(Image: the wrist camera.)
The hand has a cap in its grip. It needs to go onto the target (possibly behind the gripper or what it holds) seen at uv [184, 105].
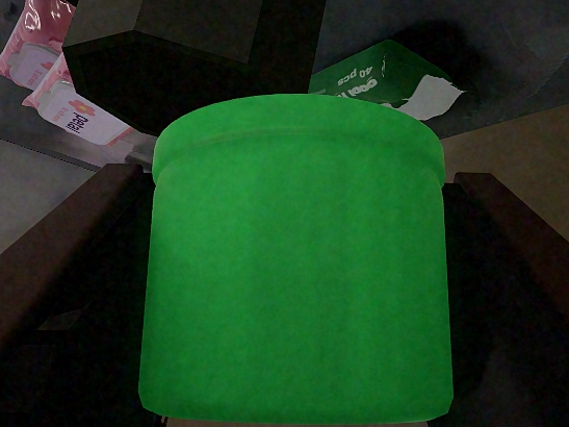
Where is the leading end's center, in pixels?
[298, 162]
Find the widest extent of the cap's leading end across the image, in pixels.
289
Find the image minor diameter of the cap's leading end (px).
114
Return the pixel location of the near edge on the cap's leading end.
[332, 93]
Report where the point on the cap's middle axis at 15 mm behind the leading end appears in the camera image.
[296, 303]
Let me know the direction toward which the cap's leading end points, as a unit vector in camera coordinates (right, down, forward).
[0.02, -0.95, 0.33]
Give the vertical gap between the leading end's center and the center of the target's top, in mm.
2.5
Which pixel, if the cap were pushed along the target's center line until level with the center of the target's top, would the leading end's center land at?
[302, 141]
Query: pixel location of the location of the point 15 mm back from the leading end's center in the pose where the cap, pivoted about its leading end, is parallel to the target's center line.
[271, 301]
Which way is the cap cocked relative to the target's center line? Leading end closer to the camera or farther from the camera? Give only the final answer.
farther
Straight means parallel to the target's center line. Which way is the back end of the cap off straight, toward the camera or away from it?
Toward the camera, by 3°.
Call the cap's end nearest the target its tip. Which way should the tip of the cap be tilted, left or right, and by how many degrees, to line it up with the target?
Right, 9 degrees
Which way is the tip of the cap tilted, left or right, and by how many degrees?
Left, 9 degrees
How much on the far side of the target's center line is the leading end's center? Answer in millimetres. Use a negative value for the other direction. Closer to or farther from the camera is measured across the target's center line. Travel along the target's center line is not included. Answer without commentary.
1.9
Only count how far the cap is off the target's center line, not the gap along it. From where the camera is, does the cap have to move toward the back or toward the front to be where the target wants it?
front
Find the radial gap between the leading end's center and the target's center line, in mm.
13.1
